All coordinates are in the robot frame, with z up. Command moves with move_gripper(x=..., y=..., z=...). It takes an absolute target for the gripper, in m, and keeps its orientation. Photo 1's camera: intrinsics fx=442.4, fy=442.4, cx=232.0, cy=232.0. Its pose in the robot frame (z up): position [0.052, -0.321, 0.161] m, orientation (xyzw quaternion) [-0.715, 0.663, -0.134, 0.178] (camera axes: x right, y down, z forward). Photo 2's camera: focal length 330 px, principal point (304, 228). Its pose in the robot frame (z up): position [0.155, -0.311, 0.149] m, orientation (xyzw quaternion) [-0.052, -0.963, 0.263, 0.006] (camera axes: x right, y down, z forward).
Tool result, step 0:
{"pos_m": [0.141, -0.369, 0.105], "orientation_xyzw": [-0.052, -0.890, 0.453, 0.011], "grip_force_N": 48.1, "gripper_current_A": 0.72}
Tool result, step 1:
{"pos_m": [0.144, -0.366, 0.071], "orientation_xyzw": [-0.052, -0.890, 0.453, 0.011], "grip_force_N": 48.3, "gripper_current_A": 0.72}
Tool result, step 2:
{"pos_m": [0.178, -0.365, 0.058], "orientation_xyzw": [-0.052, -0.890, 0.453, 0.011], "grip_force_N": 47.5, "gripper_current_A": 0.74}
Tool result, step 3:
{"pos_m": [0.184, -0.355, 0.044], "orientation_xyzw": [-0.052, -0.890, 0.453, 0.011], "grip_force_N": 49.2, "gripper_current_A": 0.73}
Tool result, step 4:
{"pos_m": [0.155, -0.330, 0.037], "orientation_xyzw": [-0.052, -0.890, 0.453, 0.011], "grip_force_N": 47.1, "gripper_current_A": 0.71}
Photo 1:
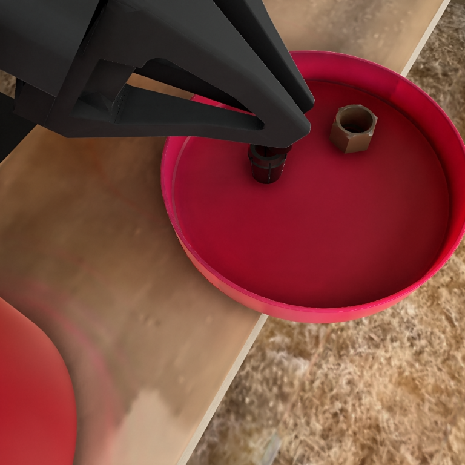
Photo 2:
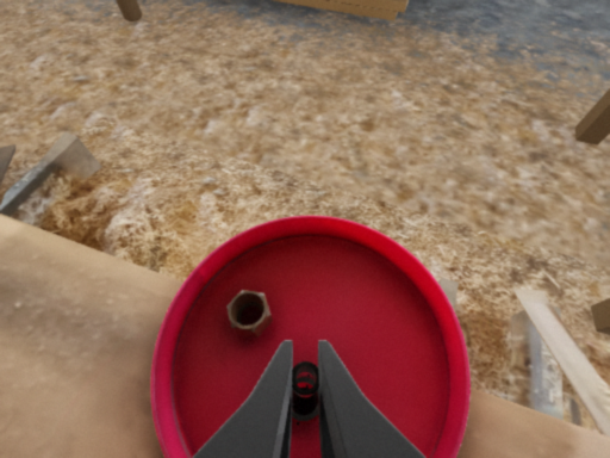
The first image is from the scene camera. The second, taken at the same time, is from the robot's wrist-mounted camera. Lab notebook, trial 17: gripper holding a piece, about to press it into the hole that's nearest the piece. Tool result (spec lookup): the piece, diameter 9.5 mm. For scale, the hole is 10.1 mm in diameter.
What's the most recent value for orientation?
[-0.052, -0.890, 0.453, 0.011]

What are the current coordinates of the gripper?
[0.155, -0.330, 0.037]

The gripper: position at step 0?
[0.141, -0.369, 0.105]

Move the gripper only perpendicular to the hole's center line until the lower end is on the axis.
move_gripper(x=0.156, y=-0.325, z=0.037)
